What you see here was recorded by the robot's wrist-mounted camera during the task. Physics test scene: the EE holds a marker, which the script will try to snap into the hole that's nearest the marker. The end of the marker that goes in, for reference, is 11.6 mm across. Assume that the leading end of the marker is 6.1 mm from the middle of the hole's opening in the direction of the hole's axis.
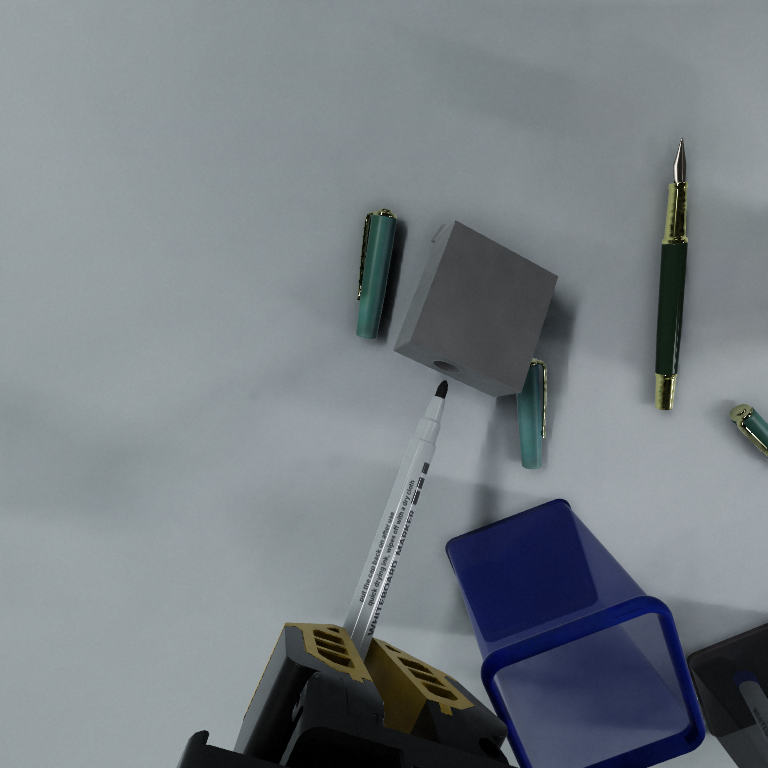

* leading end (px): (445, 380)
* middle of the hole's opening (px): (446, 366)
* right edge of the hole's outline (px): (459, 371)
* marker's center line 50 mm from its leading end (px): (407, 489)
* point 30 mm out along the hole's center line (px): (423, 429)
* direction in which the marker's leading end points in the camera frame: [0.35, -0.91, 0.23]
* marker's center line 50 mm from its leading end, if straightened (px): (407, 489)
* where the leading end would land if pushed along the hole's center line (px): (450, 368)
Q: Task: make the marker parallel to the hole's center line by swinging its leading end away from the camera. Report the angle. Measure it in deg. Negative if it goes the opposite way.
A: -1
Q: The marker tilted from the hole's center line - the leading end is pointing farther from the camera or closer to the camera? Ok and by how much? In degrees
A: farther, 1°
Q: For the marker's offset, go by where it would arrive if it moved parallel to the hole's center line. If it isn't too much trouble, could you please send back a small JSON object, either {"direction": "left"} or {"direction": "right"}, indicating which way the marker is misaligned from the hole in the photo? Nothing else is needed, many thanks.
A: {"direction": "right"}
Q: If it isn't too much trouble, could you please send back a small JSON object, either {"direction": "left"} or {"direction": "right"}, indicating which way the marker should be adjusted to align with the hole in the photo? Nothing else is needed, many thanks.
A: {"direction": "left"}
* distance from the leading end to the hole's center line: 2 mm
